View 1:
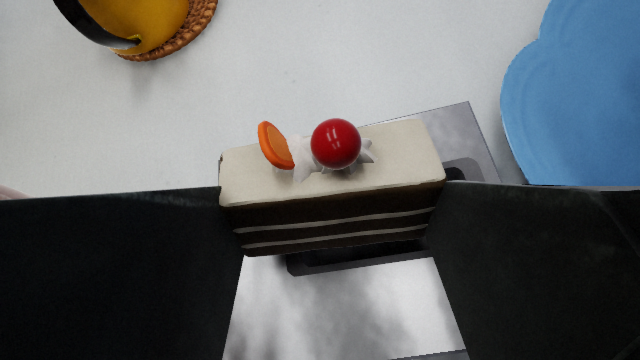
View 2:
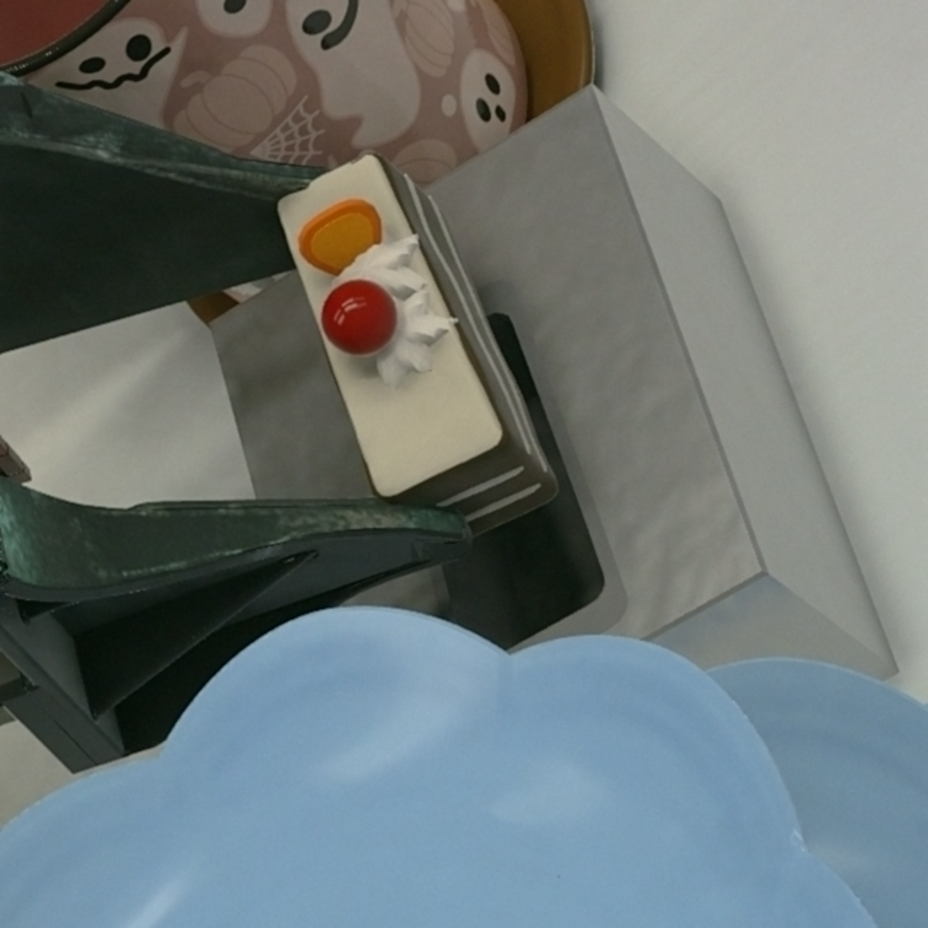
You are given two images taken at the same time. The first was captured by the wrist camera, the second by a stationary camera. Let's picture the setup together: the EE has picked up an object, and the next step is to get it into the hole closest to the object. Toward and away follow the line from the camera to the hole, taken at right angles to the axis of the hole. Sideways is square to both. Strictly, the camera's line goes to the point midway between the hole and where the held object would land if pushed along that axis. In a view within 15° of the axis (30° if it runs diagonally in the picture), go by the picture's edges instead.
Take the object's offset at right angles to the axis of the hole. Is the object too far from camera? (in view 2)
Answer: Yes

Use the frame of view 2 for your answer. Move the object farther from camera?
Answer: No

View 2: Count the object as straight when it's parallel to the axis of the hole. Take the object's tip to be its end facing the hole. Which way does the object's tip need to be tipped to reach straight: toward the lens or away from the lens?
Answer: Toward the lens, by 14°.

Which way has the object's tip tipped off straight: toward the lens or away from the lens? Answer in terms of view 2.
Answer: Away from the lens, by 14°.

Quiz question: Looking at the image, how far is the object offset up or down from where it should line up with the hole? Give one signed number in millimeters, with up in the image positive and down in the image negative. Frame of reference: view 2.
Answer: +10 mm

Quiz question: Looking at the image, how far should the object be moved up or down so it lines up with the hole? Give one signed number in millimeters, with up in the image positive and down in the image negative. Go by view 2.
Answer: -10 mm

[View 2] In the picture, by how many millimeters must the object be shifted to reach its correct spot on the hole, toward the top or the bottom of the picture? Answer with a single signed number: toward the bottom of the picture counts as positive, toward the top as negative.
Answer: +10 mm
